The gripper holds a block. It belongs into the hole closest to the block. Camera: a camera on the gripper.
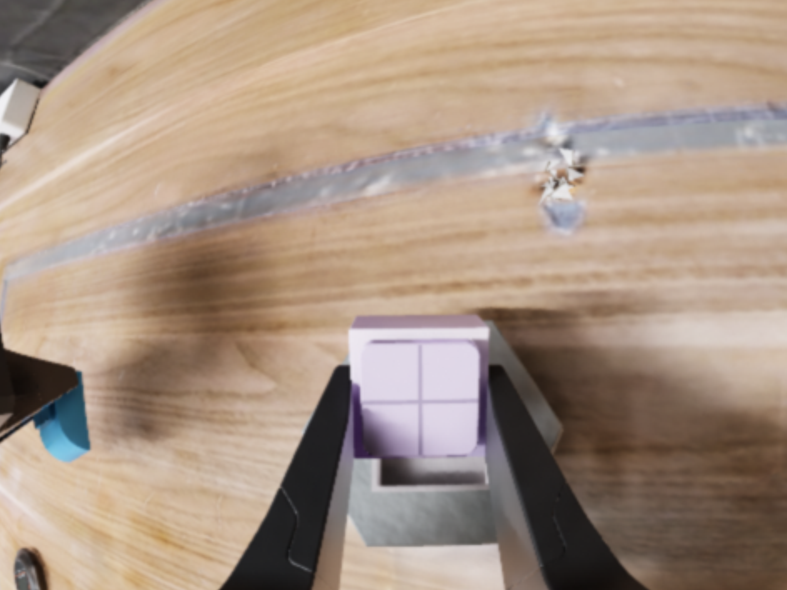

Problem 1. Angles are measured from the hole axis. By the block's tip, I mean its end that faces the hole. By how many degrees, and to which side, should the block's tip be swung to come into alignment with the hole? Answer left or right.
4 degrees, right

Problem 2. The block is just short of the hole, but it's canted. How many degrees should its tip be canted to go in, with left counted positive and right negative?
-4°

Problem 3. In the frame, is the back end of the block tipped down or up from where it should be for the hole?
down

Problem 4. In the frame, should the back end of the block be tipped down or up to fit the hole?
up

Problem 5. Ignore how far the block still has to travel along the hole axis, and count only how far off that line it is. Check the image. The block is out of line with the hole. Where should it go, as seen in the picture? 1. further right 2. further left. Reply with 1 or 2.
1

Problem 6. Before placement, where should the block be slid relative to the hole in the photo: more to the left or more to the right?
It should be slid more to the right.

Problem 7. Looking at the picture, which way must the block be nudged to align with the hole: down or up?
Down

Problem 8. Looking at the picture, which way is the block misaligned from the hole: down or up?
Up

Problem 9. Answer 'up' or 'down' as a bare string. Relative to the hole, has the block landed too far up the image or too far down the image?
up
